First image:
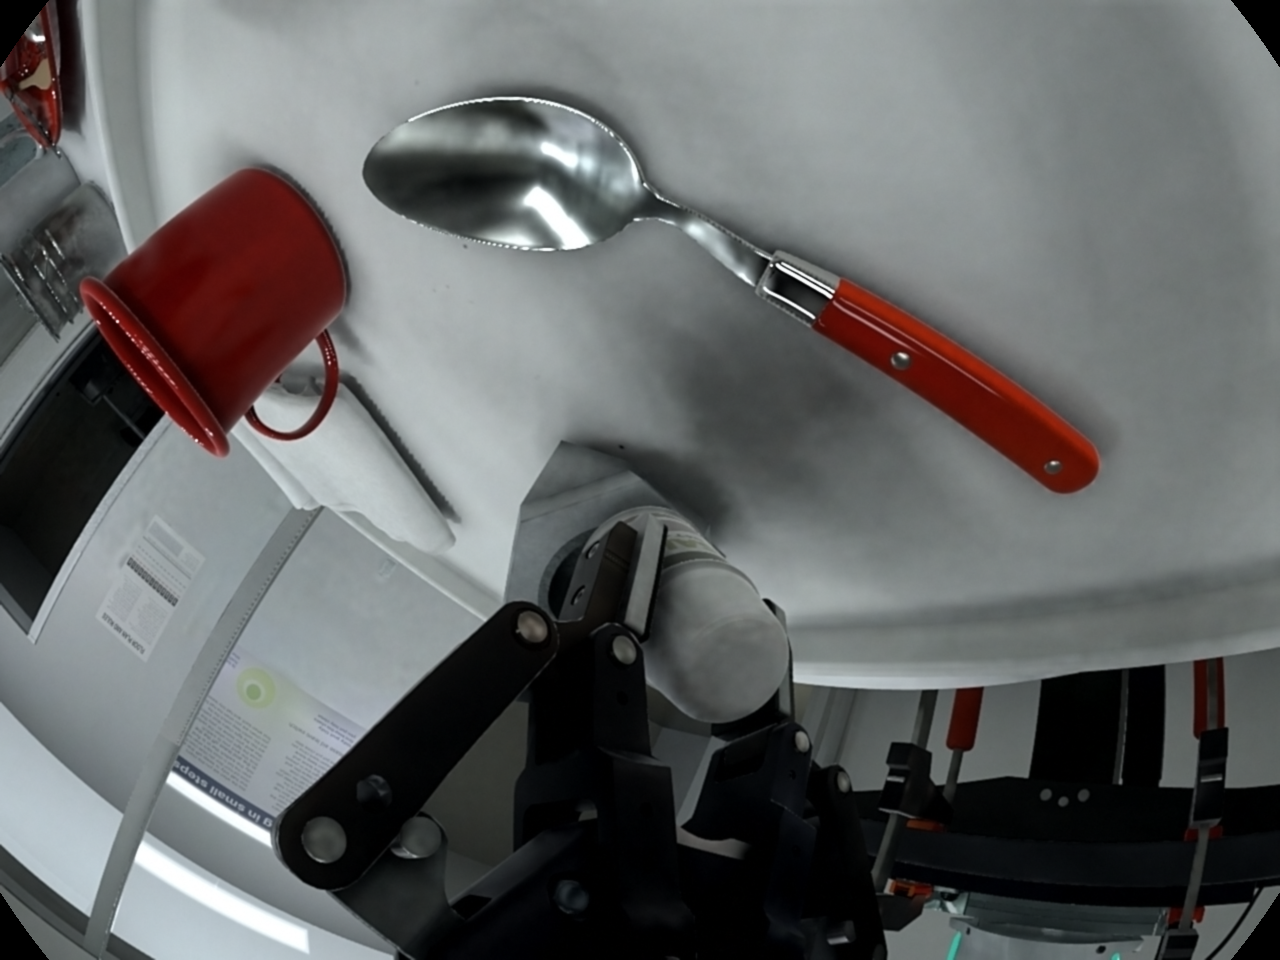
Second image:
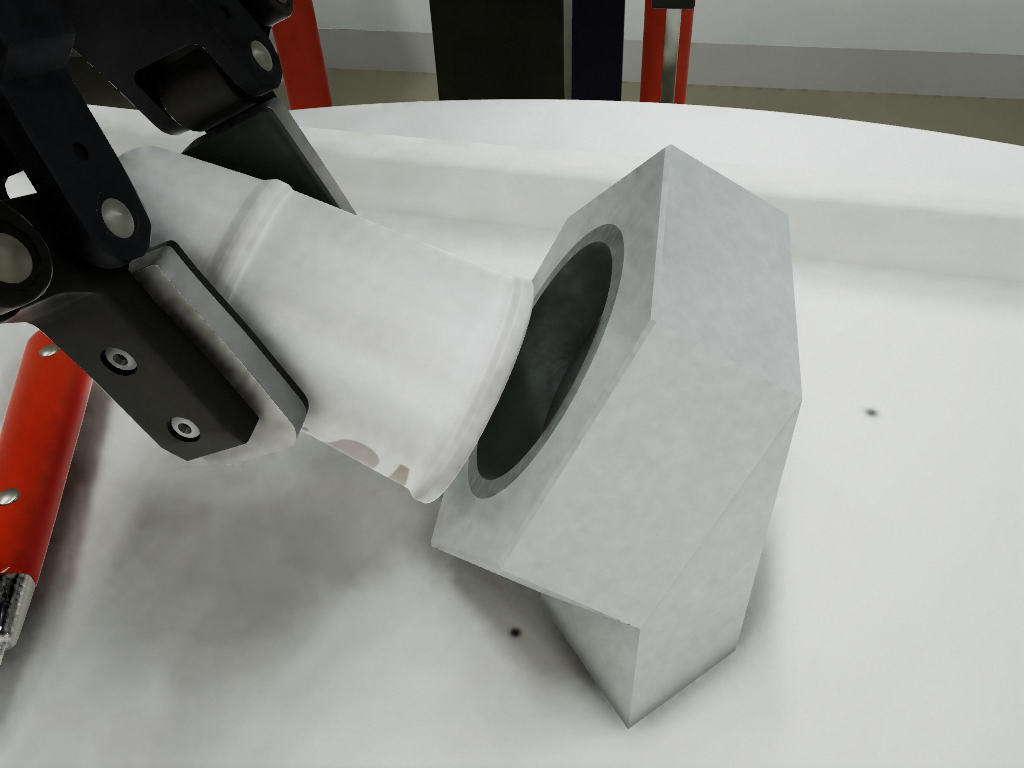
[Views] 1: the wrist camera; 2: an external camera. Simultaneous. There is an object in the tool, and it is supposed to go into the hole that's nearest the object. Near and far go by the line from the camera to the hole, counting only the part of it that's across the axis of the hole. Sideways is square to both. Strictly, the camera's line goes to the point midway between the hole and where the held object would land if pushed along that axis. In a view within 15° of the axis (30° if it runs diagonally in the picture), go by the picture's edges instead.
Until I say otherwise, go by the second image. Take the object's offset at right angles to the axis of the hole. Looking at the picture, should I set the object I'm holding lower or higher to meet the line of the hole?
higher

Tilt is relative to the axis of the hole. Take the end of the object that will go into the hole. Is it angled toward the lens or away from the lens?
Toward the lens

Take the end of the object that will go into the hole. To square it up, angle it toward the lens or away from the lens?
Away from the lens

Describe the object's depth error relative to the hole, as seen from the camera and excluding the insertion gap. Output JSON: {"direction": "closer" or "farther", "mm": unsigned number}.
{"direction": "farther", "mm": 9.8}
